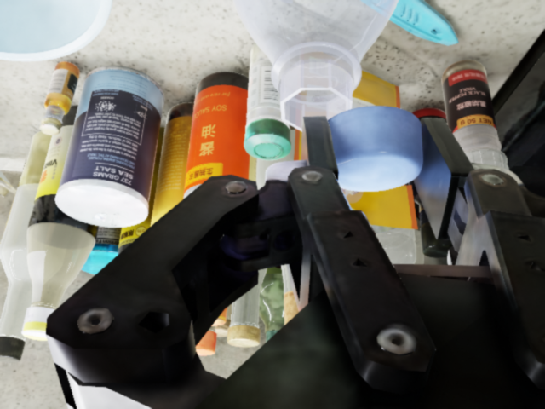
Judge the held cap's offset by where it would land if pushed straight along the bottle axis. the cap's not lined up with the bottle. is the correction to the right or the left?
to the left
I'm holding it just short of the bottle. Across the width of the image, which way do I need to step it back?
To the left.
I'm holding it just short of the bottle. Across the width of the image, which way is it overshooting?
To the right.
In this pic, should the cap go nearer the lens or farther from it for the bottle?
Farther
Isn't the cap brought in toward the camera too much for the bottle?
Yes
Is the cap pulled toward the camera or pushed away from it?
pulled
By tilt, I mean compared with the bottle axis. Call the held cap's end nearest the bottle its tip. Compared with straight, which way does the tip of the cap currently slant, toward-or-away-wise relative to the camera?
Toward the camera
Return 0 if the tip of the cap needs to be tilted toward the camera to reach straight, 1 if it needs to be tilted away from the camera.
1
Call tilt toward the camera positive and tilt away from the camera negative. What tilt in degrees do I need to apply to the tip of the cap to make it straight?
-7°
